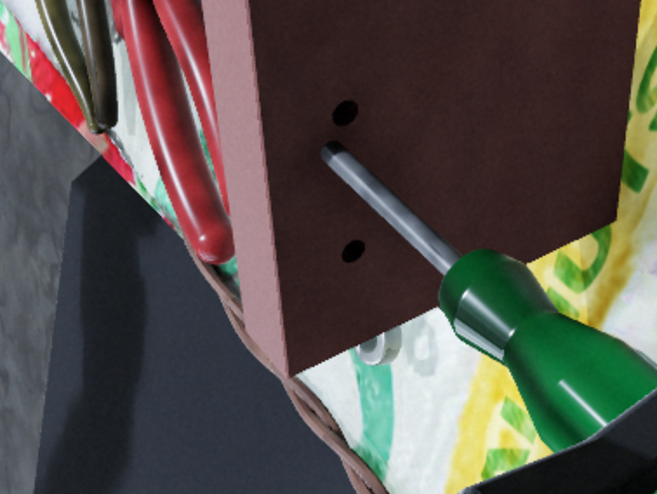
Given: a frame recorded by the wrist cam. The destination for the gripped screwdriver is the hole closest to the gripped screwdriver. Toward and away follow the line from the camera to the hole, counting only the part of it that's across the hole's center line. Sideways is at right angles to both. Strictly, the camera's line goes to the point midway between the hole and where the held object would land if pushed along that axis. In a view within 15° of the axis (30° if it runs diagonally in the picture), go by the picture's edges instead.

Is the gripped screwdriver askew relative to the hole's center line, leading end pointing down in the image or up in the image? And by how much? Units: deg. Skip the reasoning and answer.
0°

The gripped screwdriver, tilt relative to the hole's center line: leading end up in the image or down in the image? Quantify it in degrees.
0°

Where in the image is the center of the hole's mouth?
(345, 113)

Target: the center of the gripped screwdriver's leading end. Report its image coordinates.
(330, 149)

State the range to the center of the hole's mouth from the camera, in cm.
26.8 cm

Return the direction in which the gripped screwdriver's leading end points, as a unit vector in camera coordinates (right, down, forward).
[-0.62, -0.52, 0.59]

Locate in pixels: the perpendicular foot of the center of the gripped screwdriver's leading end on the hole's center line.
(349, 116)

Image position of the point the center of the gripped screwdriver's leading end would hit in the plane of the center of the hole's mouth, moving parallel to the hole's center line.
(326, 146)

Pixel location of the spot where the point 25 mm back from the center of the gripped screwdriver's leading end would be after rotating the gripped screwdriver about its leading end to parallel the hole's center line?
(397, 213)
